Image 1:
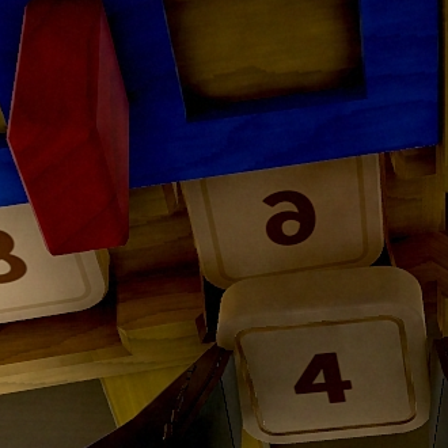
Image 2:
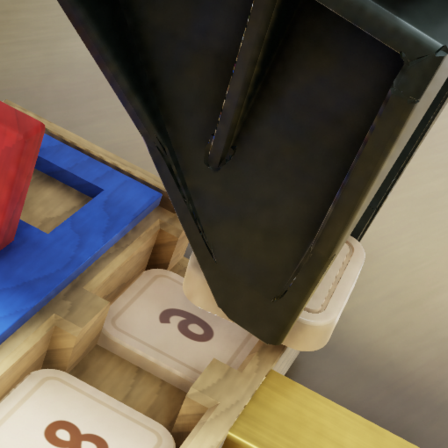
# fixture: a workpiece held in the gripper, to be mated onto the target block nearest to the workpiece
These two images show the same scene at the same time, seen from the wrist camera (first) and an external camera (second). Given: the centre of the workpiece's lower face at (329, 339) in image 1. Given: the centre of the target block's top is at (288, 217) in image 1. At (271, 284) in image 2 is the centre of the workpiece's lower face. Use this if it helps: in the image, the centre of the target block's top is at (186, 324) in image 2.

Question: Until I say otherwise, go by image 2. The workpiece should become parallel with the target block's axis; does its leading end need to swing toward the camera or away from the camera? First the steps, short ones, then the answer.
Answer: Leading end at (271, 284)
10 mm back along its center line: (284, 243)
If it were straight, that would be at (289, 240)
The difference has a component of 4.0 px toward the camera
At about 2.79 px/mm, that's 4.0 / 2.79 = 1.4 mm
Its tail end leans asin(1.4 / 10) = 8° that way, so its leading end points away from the camera
So: toward

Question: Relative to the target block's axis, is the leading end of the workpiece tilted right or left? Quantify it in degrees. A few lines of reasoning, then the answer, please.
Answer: Leading end at (271, 284)
10 mm back along its center line: (284, 243)
If it were straight, that would be at (289, 240)
The difference has a component of 3.4 px left
At about 5.56 px/mm, that's 3.4 / 5.56 = 0.6 mm
Its tail end leans asin(0.6 / 10) = 3° that way, so its leading end points right
So: 3 degrees right

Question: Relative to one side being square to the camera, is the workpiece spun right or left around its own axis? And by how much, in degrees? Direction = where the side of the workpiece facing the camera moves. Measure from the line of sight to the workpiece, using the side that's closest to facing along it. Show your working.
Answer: Across its leading end, its midline runs from (202, 254) to (341, 314)
Square to the camera, that would run from (198, 259) to (343, 308)
So it's rolled about 7° left
So: 7 degrees left

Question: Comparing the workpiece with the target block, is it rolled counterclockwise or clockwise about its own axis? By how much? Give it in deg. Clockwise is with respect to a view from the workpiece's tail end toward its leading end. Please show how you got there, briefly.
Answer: Across its leading end, its midline runs from (202, 254) to (341, 314)
Matched to the target block, that would run from (203, 251) to (339, 317)
So it's rolled about 3° counterclockwise
So: 3 degrees counterclockwise

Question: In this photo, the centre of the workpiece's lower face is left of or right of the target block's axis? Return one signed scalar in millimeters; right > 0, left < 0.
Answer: 11.8

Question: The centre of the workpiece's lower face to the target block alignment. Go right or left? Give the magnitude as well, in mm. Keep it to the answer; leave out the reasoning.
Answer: 11.8 mm left
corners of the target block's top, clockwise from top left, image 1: (173, 157), (378, 127), (386, 269), (207, 298)
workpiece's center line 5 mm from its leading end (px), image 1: (329, 365)
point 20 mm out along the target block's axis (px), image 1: (305, 316)
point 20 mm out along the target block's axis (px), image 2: (219, 239)
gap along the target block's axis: 14.6 mm
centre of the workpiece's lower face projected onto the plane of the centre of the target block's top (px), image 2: (245, 344)
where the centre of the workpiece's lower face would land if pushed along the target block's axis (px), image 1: (316, 268)
